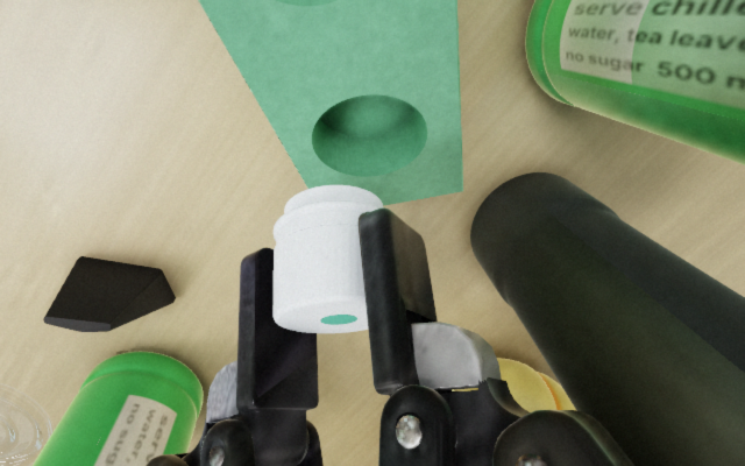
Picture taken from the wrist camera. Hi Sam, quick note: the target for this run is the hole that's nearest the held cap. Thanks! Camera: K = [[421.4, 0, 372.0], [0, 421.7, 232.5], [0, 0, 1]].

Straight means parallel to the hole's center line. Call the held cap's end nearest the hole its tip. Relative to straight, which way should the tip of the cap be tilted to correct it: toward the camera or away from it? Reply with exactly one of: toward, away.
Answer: away
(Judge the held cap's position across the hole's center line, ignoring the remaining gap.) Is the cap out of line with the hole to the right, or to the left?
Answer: left
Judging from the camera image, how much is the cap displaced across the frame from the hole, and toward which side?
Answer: 11.1 mm toward the left
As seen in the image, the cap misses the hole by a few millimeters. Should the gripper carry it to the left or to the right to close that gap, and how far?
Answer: To the right, 11.1 mm
